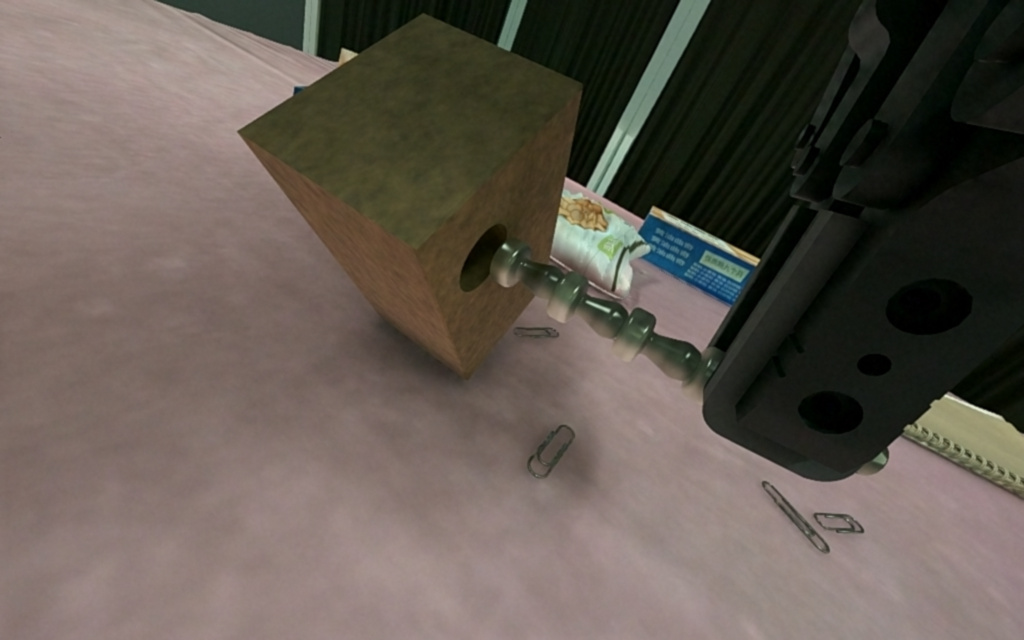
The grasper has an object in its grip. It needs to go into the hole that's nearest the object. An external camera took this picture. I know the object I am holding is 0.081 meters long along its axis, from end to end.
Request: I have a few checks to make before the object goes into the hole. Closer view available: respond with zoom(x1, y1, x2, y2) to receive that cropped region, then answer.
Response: zoom(460, 170, 700, 410)
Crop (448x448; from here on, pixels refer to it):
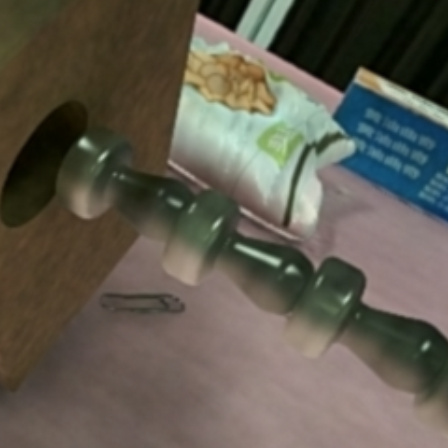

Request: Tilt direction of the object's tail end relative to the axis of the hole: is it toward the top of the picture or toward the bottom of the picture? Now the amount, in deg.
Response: 3° up

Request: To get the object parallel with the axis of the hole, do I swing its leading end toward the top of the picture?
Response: Yes

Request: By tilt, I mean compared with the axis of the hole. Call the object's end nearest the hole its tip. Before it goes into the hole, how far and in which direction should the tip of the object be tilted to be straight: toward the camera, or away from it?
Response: 2° toward the camera

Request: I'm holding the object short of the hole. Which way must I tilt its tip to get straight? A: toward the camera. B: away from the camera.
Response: A

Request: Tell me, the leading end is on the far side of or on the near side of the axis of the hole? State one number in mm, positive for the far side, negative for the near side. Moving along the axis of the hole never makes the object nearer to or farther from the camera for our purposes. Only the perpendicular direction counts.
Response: +4.8

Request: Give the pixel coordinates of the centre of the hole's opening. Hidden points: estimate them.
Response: (45, 166)

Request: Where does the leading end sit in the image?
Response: (78, 164)

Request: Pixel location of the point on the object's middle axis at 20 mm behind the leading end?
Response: (212, 237)

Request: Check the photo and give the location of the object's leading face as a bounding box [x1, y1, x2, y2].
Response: [51, 122, 103, 203]

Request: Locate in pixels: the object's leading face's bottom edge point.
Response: (57, 203)

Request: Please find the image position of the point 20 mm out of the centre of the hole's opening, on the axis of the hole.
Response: (181, 251)

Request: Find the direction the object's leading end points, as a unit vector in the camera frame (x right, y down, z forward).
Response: [-0.82, -0.49, 0.28]

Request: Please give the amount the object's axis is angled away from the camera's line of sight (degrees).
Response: 67

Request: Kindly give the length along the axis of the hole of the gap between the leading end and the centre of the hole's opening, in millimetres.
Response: 1.8

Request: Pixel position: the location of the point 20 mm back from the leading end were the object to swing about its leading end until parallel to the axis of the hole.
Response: (209, 245)

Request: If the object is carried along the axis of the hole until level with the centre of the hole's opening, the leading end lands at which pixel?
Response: (67, 157)
